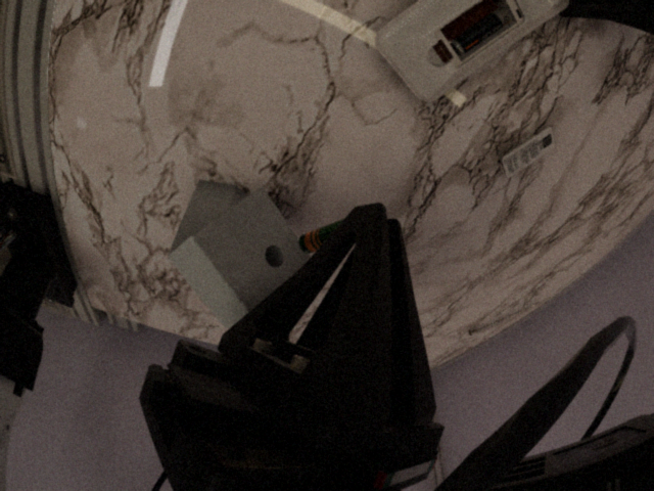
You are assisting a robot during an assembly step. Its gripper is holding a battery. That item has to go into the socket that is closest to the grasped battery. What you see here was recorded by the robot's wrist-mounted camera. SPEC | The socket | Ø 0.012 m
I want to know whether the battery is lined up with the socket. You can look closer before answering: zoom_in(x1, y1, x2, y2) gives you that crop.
zoom_in(250, 200, 360, 310)
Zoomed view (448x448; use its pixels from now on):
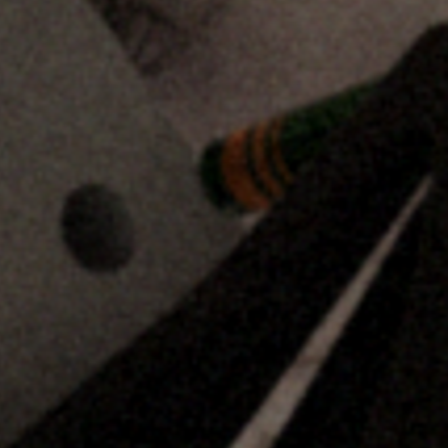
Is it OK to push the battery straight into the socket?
No. Move the battery 6.7 mm nearer to the camera. Then slide it straight in.
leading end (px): [223, 179]
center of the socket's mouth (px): [99, 229]
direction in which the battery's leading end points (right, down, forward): [-0.72, 0.23, 0.65]
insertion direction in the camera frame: [-0.71, 0.25, 0.66]
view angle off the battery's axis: 45 degrees
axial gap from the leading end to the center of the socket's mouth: 18.0 mm
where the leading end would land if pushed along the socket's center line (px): [135, 213]
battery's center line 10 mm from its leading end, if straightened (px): [280, 158]
